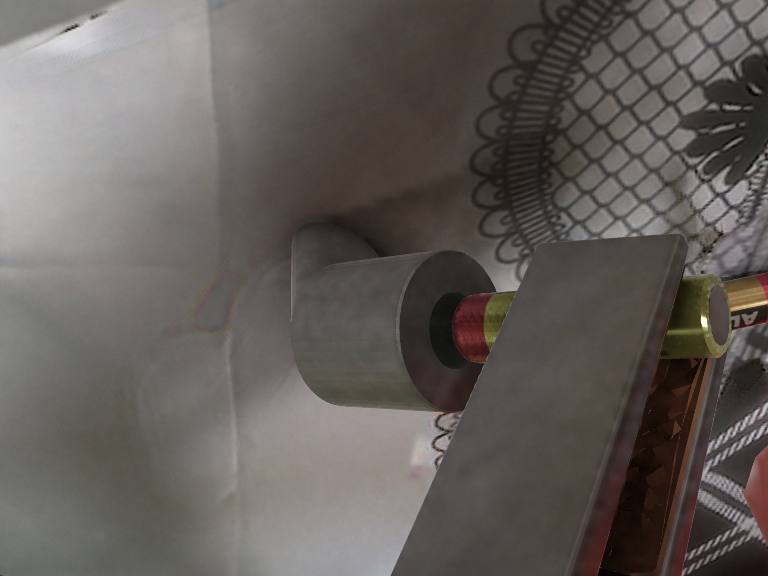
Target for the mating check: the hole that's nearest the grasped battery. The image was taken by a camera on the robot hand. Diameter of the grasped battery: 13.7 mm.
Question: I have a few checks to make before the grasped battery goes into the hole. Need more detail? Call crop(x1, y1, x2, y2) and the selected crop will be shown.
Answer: crop(330, 230, 530, 430)
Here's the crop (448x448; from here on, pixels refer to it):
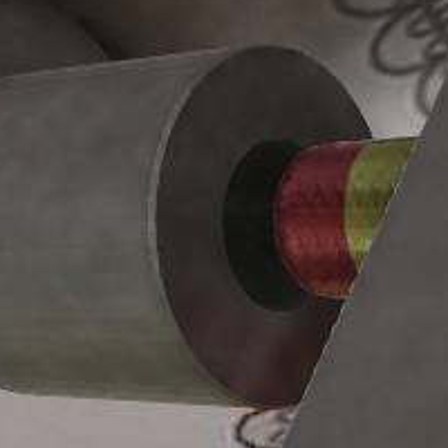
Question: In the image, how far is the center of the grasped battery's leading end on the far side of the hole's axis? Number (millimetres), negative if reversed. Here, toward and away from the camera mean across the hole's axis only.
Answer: -5.4
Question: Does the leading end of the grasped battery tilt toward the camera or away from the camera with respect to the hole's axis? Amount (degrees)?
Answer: Toward, 6°
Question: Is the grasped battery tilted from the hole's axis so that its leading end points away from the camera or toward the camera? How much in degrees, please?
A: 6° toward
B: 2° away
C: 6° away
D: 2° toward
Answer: A
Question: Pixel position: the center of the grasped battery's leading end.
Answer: (299, 222)
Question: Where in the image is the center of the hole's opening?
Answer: (281, 225)
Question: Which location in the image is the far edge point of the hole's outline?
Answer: (335, 223)
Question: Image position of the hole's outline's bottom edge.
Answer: (284, 312)
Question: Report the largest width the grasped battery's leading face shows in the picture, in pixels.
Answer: 133 px
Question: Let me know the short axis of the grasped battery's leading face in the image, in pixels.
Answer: 75 px
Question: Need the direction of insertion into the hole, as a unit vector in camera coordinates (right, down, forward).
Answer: [-0.70, 0.06, 0.71]
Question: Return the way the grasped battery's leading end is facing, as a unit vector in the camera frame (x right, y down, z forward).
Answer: [-0.77, 0.08, 0.63]
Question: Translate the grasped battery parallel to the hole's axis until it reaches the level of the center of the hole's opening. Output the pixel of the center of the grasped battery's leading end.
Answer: (242, 224)
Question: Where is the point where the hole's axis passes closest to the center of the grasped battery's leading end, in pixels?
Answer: (337, 223)
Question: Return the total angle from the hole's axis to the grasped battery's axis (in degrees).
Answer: 6°
